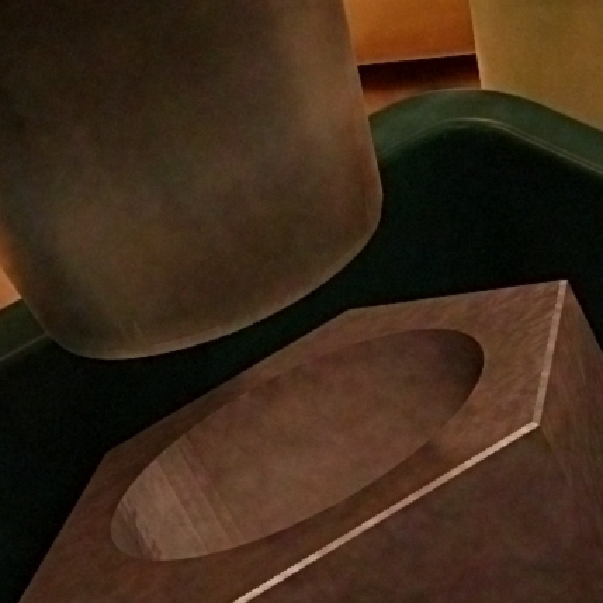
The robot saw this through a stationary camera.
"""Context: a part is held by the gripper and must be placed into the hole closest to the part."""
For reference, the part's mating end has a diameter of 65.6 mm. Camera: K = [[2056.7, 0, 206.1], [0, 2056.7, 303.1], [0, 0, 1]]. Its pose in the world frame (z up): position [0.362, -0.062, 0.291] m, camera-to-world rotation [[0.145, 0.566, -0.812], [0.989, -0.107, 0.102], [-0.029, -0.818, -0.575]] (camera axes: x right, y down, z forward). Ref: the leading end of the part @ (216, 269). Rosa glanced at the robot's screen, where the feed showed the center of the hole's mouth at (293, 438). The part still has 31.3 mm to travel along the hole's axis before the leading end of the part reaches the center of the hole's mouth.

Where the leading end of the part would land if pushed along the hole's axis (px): (307, 437)
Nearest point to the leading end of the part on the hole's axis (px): (203, 271)
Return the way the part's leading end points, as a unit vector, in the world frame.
[0.22, 0.31, -0.93]
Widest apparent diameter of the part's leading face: 354 px
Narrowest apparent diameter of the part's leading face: 131 px
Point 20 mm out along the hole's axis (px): (236, 333)
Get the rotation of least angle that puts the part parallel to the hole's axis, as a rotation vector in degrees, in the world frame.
[5, -7, -1]
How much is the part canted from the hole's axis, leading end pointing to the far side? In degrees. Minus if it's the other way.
7
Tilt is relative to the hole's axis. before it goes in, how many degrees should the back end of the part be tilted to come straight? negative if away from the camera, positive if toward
-7°
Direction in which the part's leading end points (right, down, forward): [0.37, 0.85, 0.39]
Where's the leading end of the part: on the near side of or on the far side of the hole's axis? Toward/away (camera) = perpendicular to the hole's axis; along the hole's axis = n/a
Near side
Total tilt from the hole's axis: 9 degrees
